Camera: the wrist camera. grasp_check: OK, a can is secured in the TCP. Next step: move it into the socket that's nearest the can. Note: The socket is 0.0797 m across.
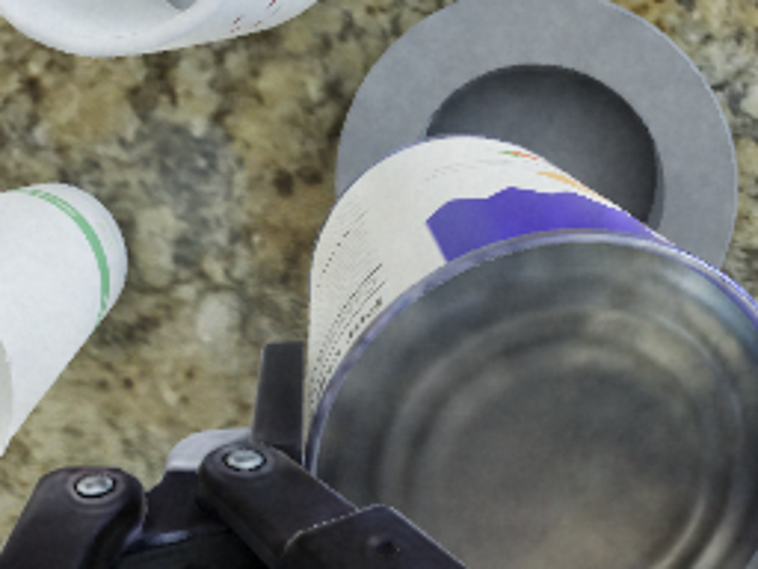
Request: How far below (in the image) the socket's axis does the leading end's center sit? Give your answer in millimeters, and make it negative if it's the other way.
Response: +10

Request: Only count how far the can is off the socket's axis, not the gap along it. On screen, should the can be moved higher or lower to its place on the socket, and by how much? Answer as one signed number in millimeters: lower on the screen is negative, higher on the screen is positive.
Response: +10 mm

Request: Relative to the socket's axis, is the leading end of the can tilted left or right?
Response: left

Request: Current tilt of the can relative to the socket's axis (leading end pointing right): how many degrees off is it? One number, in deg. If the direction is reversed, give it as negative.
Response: -13

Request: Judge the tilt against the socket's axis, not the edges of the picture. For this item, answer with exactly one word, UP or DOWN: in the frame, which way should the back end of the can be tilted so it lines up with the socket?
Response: DOWN

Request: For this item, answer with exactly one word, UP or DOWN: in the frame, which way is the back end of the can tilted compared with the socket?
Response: UP

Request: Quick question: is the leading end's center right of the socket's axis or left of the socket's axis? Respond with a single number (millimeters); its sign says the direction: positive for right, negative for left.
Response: -17

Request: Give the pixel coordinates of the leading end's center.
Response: x=461, y=284

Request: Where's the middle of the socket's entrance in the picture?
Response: x=536, y=192

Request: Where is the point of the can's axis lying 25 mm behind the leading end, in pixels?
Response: x=476, y=314

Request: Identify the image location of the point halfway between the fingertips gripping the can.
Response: x=513, y=367

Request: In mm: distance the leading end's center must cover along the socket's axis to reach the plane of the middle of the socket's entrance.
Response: Can't tell exactly when looking along the axis: roughly 40 to 71 mm. A side view would settle it.

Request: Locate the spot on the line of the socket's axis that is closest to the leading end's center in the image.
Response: x=530, y=251

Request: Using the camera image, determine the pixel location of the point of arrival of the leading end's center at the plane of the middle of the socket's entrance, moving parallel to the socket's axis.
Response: x=481, y=218
